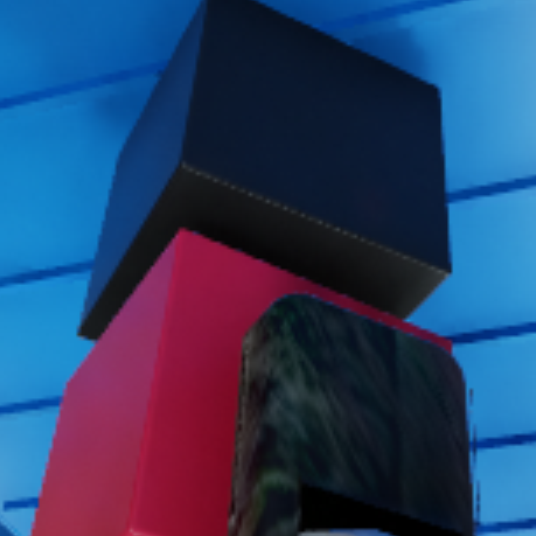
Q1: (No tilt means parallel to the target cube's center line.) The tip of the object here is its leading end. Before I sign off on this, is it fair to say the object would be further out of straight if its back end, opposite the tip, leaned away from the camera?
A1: Yes
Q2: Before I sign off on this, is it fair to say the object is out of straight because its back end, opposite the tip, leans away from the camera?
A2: Yes
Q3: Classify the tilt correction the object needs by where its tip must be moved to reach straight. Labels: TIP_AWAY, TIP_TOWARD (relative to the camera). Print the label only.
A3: TIP_AWAY
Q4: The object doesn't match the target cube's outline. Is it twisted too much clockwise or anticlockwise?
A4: clockwise
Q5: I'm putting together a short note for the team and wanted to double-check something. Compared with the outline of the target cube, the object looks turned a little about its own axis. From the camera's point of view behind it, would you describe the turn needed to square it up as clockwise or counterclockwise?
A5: Counterclockwise
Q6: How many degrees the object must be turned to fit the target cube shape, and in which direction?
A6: 2° counterclockwise
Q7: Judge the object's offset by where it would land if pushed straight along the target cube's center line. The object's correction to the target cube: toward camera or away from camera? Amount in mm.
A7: Toward camera, 2.5 mm.
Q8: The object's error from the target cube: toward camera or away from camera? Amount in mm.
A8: Away from camera, 2.5 mm.
